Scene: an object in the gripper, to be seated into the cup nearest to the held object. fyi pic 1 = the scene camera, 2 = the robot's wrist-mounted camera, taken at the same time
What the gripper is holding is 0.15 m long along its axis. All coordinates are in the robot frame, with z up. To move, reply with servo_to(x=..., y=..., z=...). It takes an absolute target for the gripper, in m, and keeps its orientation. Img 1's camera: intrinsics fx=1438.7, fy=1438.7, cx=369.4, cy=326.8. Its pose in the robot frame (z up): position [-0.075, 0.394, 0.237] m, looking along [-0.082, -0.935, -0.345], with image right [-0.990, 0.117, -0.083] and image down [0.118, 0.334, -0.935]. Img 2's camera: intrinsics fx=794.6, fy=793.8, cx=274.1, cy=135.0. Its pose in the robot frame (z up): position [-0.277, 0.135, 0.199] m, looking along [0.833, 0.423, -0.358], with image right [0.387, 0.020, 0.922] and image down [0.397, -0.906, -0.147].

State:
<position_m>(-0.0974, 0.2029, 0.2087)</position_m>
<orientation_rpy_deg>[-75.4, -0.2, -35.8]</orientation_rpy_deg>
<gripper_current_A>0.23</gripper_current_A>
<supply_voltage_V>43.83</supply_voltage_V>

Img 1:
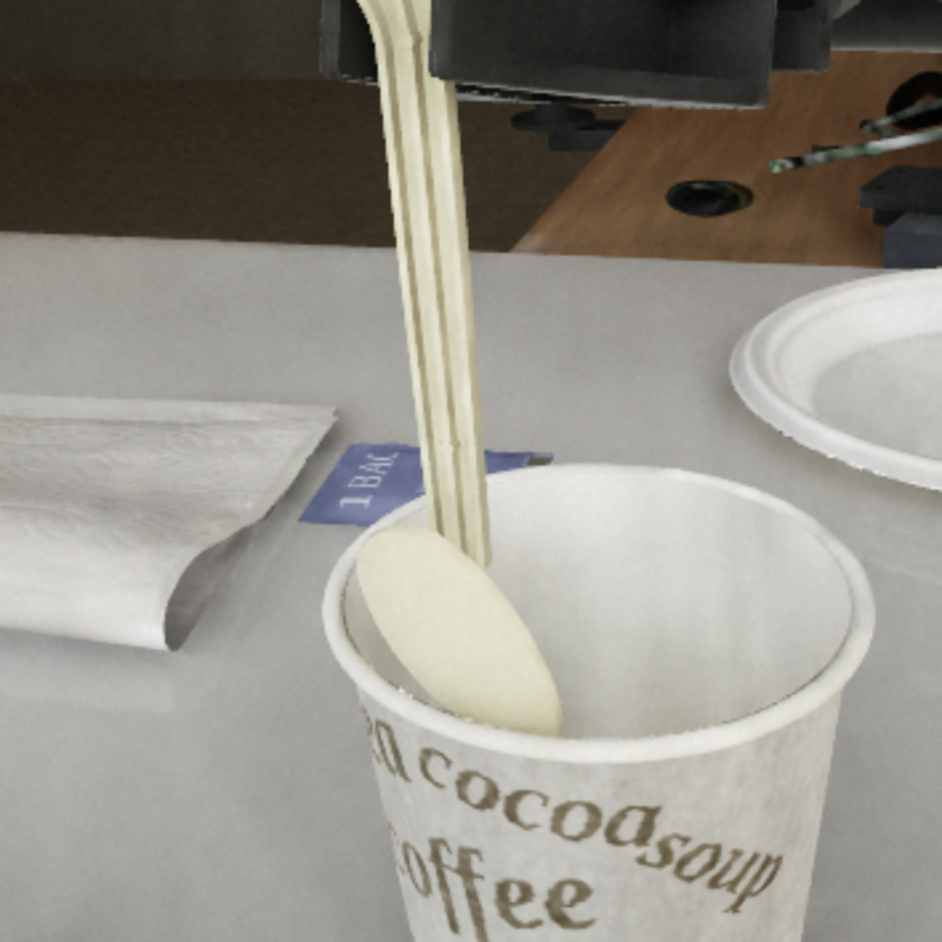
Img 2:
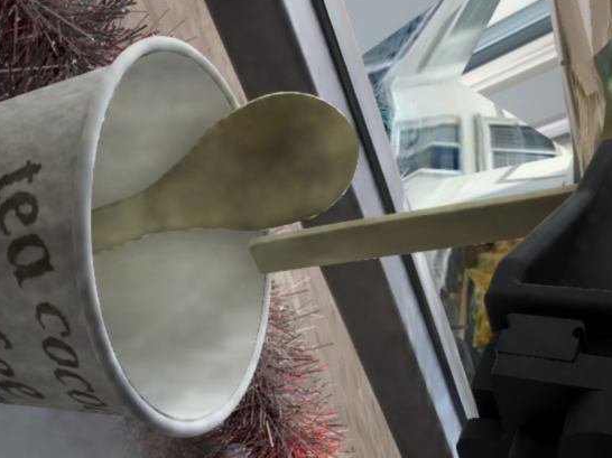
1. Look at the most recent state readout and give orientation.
[-75.4, -0.2, -35.8]
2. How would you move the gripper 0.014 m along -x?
servo_to(x=-0.1114, y=0.2029, z=0.2087)
